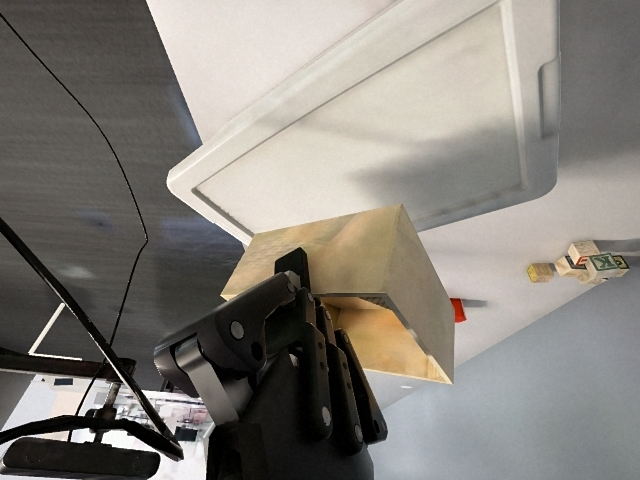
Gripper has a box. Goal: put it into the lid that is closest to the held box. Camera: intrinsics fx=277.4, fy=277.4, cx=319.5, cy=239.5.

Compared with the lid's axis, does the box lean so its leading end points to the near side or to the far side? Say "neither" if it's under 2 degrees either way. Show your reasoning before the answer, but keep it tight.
If it were straight, the box would be seen about 60° from end-on
It's seen about 59° from end-on
Its tail end leans 60 - 59 = 1° to the near side, so its leading end points to the far side
Answer: neither
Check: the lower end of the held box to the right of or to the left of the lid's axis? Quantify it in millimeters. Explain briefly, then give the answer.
Leading end at (354,271), lid at (347,187)
Gap along the axis ≈ 79.8 mm
Pushed straight in, it lands at (355,204)
Its miss has a component of 8.1 px right
Scale that way ≈ 1.0 px/mm
Offset = 8.1 / 1.0 = 8.1 mm
Answer: Right, 8.1 mm
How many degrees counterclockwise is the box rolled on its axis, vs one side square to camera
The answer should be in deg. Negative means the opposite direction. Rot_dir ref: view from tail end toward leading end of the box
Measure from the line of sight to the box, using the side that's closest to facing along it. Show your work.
Across its leading end, its midline runs from (297,275) to (433,266)
Square to the camera, that would run from (283,251) to (431,293)
So it's rolled about 35° counterclockwise
Answer: 35
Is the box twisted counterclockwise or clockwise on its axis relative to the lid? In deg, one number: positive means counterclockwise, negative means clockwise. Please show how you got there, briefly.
Across its leading end, its midline runs from (297,275) to (433,266)
Matched to the lid, that would run from (297,275) to (433,266)
So it's rolled about 0°
Answer: 0
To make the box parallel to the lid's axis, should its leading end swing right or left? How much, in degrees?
Left, 13 degrees
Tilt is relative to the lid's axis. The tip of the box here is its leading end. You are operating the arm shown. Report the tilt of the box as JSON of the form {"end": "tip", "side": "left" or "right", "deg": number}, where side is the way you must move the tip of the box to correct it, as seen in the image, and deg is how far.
{"end": "tip", "side": "left", "deg": 13}
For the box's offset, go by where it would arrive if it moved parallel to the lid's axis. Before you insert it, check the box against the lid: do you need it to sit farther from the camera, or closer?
Closer
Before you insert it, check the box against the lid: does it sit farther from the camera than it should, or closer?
Farther
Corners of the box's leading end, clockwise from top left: (254,233), (402,202), (455,309), (330,307)
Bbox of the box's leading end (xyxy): [254, 202, 455, 309]
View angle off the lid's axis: 43 degrees
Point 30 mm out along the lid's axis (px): (346,210)
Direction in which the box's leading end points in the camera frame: [0.30, -0.77, 0.57]
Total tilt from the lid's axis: 13 degrees
